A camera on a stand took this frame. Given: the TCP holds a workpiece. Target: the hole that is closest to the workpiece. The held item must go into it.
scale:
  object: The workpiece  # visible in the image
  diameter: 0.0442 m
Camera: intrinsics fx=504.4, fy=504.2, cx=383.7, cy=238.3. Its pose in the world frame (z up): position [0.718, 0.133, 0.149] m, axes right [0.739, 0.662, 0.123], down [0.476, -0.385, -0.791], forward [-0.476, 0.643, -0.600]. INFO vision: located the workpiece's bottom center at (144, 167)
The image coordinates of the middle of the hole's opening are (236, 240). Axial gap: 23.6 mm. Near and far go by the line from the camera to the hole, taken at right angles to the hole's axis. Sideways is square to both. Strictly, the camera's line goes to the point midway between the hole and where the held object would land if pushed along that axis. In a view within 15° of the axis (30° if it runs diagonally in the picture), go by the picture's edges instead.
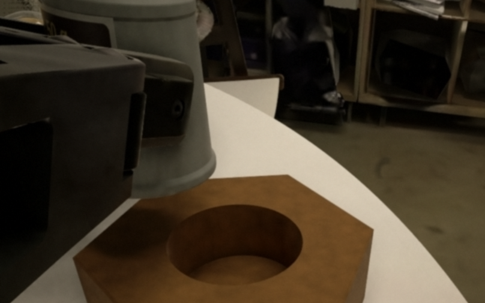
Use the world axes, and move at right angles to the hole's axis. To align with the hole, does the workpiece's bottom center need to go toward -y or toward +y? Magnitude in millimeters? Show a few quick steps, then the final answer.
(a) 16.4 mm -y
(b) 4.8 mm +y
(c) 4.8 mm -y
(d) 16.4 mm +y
Move to the right ≈ 25.9 mm, along [0.47, 0.88, 0.00]
Move further from the camera ≈ -13.7 mm, along [-0.88, 0.47, 0.00]
y: 25.9 × 0.88 + -13.7 × 0.47 = 16.4 mm
Answer: d

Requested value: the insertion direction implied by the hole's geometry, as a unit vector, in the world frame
[0.00, 0.00, -1.00]

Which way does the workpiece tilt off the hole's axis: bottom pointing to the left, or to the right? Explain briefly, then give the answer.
Bottom at (144, 167)
30 mm back along its center line: (132, 73)
If it were straight, that would be at (127, 75)
The difference has a component of 5.0 px to the right
At about 3.83 px/mm, that's 5.0 / 3.83 = 1.3 mm
Its rear end leans asin(1.3 / 30) = 2° that way, so its bottom points to the left
Answer: left

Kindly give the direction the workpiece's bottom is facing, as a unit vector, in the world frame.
[0.04, -0.07, -1.00]

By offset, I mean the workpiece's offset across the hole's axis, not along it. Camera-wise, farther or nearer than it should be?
Farther

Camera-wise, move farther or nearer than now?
Nearer

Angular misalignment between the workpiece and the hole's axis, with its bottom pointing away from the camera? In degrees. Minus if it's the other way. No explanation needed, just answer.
-4

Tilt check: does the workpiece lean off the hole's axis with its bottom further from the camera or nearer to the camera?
nearer

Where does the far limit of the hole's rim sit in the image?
(228, 204)

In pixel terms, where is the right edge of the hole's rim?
(301, 233)

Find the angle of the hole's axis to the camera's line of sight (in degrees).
52°

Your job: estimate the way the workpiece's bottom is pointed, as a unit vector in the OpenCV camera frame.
[-0.14, 0.83, 0.54]

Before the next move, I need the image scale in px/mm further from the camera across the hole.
1.8

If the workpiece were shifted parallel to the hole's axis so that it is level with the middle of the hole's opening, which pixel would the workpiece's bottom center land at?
(155, 226)

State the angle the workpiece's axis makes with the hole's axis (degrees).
5°

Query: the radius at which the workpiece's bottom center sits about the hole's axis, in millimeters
29.3 mm
